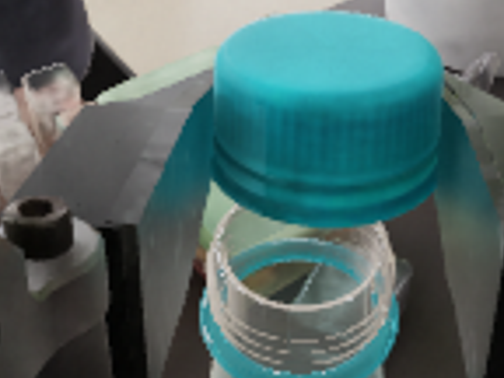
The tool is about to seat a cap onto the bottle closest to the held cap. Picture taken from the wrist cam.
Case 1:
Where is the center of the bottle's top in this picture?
(301, 245)
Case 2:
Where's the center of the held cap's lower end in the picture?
(325, 161)
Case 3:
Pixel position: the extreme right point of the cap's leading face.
(441, 164)
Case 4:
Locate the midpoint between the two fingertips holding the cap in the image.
(327, 90)
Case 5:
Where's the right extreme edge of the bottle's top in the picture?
(391, 248)
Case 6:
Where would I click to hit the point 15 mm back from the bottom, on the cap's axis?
(329, 63)
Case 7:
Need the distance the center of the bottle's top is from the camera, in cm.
11.3 cm
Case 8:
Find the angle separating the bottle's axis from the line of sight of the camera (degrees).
41°
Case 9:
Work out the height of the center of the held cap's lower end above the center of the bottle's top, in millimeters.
7.9 mm
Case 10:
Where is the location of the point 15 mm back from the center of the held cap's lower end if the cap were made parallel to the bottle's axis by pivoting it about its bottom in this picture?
(329, 75)
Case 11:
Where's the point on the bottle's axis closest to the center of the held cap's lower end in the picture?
(302, 206)
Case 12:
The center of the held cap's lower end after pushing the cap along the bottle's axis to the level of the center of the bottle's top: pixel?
(323, 201)
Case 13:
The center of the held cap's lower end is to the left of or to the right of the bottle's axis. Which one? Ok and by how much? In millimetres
Right, 2.8 mm
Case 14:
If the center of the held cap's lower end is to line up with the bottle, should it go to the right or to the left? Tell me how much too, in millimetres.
Left, 2.8 mm
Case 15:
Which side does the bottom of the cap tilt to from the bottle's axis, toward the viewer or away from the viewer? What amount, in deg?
Toward, 11°
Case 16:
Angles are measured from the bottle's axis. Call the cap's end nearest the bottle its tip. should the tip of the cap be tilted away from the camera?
yes
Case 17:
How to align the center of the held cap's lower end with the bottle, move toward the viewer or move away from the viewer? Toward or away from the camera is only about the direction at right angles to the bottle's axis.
Toward
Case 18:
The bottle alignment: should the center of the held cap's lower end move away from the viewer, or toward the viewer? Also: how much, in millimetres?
Toward, 8.8 mm
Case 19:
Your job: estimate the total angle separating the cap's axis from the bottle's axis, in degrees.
11°
